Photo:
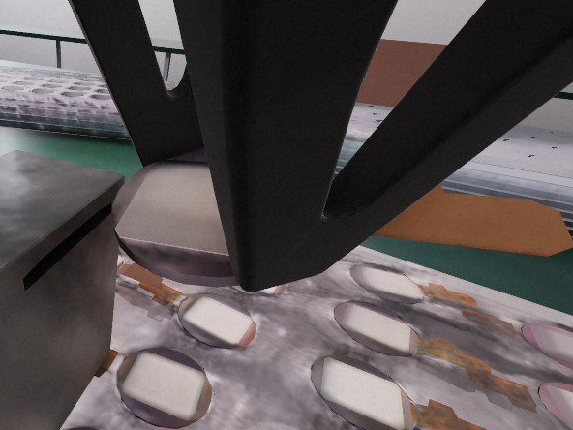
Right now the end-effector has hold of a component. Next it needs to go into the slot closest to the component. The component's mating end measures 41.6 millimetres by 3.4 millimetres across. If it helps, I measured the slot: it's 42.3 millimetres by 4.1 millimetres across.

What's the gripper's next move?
Tilt the component's back end 9° down in the image and 3° farther from the camera, pivoting on its leading end. Twist it 14° clockwise, as seen from its back end. Move the component 12 mm down in the image and 2 mm farther from the camera. Then guide it straight in.
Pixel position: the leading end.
x=118, y=196
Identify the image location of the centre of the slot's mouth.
x=75, y=238
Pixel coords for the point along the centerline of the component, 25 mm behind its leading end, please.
x=235, y=203
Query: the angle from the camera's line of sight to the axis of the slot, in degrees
64
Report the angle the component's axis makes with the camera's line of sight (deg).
67
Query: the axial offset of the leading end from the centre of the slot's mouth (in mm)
9
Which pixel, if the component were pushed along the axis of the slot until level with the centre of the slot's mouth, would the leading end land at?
x=82, y=187
